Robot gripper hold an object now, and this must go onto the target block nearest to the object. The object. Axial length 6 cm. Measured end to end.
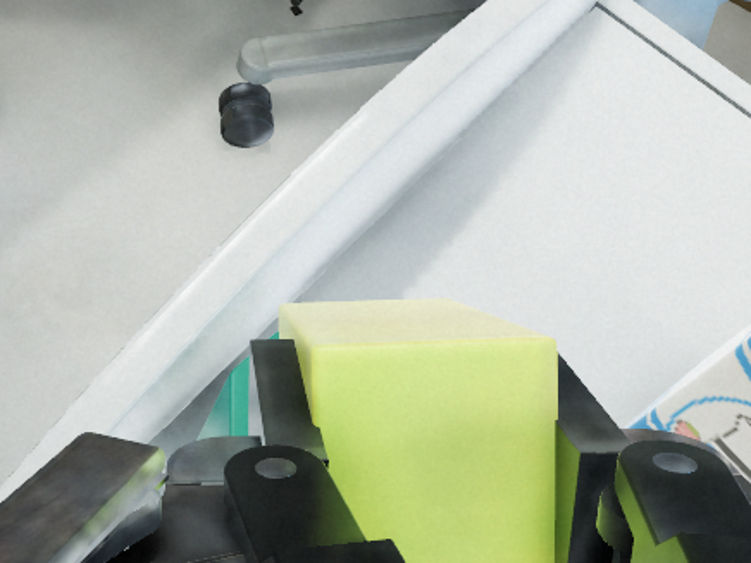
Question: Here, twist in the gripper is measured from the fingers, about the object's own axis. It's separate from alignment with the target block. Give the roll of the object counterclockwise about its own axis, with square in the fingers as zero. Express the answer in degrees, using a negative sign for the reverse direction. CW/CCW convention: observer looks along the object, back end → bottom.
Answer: 1
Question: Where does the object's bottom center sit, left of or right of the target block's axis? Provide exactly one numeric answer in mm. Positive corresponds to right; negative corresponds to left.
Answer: 1.7
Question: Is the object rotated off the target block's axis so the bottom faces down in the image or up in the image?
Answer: up
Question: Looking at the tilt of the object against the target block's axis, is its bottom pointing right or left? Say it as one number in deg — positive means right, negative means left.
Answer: 9
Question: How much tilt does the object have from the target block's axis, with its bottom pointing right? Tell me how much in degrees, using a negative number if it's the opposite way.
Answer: 9
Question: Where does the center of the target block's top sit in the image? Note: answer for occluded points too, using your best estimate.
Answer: (331, 417)
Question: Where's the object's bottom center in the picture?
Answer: (365, 383)
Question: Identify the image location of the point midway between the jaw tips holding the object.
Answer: (393, 397)
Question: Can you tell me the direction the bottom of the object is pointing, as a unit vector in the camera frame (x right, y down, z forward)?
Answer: [0.03, -0.07, 1.00]
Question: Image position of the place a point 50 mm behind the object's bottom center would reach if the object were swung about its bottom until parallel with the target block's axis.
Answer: (477, 237)
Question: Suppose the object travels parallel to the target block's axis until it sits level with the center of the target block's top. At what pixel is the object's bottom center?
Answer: (339, 417)
